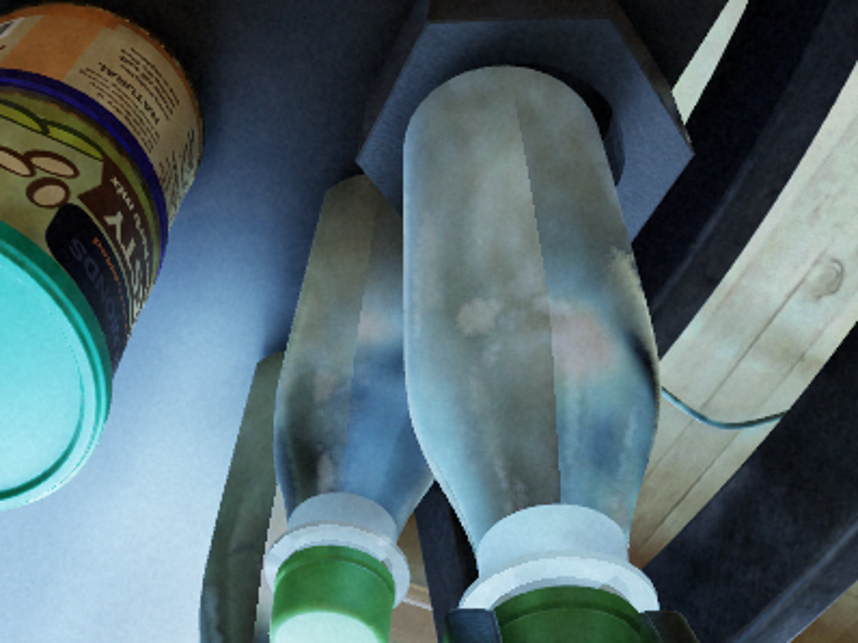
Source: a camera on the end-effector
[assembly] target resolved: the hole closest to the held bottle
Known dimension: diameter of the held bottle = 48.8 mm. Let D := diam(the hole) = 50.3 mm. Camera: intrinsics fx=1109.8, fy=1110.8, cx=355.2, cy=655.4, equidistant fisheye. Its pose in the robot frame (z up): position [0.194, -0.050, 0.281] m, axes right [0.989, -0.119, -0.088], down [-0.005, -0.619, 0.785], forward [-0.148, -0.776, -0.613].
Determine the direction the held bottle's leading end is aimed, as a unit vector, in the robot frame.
[-0.05, 0.08, -1.00]
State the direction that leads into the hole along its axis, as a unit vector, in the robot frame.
[0.00, 0.00, -1.00]
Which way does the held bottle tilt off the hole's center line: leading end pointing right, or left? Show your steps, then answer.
Leading end at (502, 152)
50 mm back along its center line: (518, 268)
If it were straight, that would be at (506, 253)
The difference has a component of 11.3 px right
At about 4.7 px/mm, that's 11.3 / 4.7 = 2.4 mm
Its back end leans asin(2.4 / 50) = 3° that way, so its leading end points left
Answer: Left
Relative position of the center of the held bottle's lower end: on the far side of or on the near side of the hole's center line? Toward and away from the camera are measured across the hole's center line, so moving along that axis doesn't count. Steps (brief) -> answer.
Leading end at (502, 152), hole at (525, 154)
Gap along the axis ≈ 3.9 mm
Pushed straight in, it lands at (502, 145)
Its miss has a component of 9.5 px to the near side
Scale that way ≈ 3.49 px/mm
Offset = 9.5 / 3.49 = 2.7 mm
Answer: Near side
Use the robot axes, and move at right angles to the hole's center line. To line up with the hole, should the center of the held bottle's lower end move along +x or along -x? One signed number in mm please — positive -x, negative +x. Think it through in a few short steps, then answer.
Move right ≈ 5.6 mm, along [1.00, 0.02, 0.00]
Move to the far side ≈ 2.7 mm, along [0.02, -1.00, 0.00]
x: 5.6 × 1.0 + 2.7 × 0.02 = 5.7 mm
Answer: -5.7
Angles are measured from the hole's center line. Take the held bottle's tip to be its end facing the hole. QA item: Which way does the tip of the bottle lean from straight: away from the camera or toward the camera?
The tip leans 4° toward the camera.
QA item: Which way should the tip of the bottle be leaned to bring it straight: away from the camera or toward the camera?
The tip should be leaned 4° away from the camera.
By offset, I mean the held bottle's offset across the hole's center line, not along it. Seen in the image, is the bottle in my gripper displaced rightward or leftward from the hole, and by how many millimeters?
Leftward, 5.6 mm
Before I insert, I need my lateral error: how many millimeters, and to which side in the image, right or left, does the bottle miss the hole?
5.6 mm, left
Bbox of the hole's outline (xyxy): [425, 64, 625, 238]
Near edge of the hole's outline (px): (519, 63)
